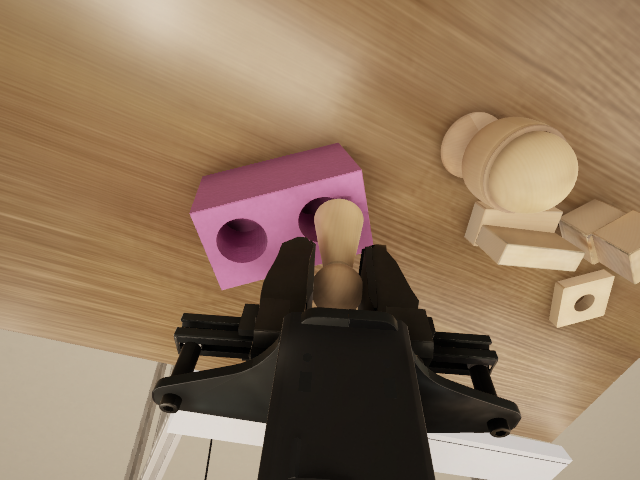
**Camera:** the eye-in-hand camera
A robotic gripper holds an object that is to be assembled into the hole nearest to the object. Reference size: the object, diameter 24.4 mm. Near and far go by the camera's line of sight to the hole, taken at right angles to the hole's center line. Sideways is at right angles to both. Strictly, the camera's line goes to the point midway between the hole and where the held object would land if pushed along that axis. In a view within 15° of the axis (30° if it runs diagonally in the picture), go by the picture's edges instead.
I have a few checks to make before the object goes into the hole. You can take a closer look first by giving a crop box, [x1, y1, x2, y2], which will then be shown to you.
[270, 180, 460, 370]
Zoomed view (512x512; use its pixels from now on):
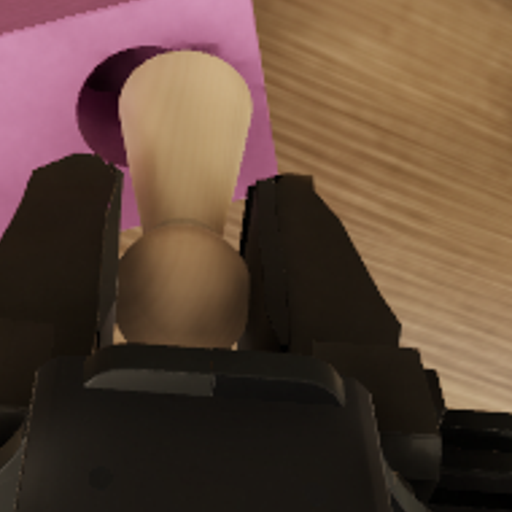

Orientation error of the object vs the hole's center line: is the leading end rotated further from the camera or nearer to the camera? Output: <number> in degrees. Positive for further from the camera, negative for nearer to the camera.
-2

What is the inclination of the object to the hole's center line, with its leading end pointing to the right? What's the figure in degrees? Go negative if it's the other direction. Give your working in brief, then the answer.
Leading end at [185, 107]
50 mm back along its center line: [181, 294]
If it were straight, that would be at [258, 256]
The difference has a component of 86.3 px to the left
At about 7.04 px/mm, that's 86.3 / 7.04 = 12.3 mm
Its back end leans asin(12.3 / 50) = 14° that way, so its leading end points to the right
Final answer: 14

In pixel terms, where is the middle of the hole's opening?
[143, 108]

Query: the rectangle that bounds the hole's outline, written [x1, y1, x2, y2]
[76, 45, 208, 168]

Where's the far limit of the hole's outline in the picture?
[167, 161]

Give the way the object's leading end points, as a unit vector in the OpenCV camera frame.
[0.05, -0.58, 0.81]

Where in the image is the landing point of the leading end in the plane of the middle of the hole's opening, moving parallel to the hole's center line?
[180, 98]

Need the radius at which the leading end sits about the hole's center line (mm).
7.3
